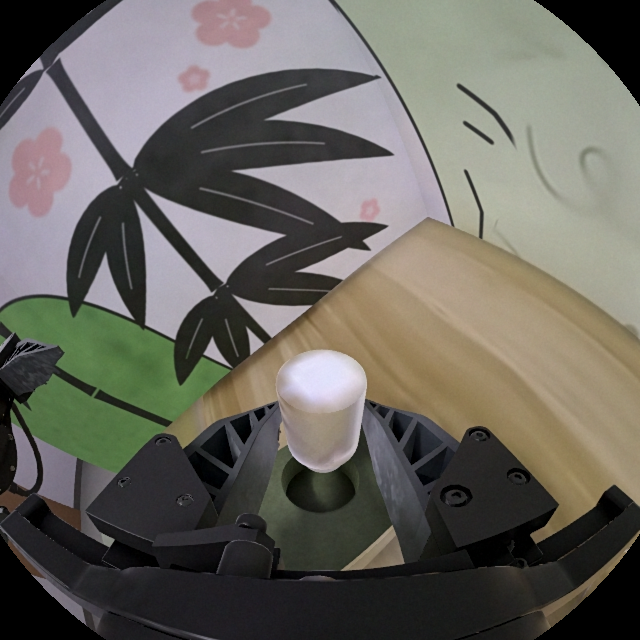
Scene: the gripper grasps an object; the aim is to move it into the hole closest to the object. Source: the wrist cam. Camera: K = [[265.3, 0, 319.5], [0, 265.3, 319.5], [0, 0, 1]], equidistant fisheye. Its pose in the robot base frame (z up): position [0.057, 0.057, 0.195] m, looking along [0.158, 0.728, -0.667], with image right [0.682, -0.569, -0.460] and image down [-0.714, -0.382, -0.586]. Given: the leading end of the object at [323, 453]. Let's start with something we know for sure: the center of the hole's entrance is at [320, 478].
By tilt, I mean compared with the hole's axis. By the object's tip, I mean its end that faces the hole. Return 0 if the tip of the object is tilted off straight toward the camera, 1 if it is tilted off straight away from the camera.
1
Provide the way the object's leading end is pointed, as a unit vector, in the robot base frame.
[-0.51, 0.05, -0.86]
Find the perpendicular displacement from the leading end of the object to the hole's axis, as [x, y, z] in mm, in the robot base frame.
[-7.7, -10.4, 4.9]
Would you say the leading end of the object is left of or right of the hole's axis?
right
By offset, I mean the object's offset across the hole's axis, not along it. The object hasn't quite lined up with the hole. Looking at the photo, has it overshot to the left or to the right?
It has overshot to the right.
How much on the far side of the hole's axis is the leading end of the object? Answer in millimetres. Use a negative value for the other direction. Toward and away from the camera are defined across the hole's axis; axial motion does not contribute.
13.7
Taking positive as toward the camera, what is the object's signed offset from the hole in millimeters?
-13.7 mm
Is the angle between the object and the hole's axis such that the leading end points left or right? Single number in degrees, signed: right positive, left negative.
1
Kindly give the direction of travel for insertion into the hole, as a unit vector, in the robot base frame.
[-0.54, 0.01, -0.84]
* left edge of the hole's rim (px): [281, 477]
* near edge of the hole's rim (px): [320, 512]
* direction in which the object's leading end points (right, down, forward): [0.02, 0.85, 0.53]
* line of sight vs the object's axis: 29°
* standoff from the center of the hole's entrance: 0.8 mm
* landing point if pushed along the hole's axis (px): [323, 454]
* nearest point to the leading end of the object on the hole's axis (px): [320, 477]
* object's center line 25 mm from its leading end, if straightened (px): [322, 423]
